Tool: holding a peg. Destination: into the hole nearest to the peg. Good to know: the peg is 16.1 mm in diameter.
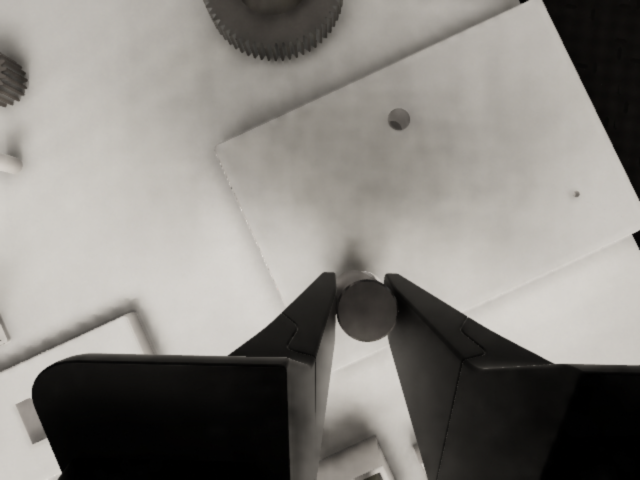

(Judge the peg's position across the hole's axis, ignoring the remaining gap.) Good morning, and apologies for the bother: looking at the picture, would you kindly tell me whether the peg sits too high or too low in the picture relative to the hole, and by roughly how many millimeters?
Too high, by 1 mm
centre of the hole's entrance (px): x=362, y=292
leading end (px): x=353, y=289
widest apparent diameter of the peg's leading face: 40 px
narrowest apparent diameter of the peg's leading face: 40 px
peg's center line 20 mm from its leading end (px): x=357, y=296
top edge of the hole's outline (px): x=362, y=271
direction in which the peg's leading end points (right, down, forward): [0.02, 0.04, 1.00]
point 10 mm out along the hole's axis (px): x=366, y=295
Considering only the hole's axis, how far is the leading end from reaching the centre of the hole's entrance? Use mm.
Unclear when looking along the axis: roughly 0 to 12 mm. A look from the side would settle it.
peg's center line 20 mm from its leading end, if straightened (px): x=358, y=297
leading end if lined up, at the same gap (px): x=363, y=292
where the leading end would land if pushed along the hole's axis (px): x=352, y=289
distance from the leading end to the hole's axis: 4 mm
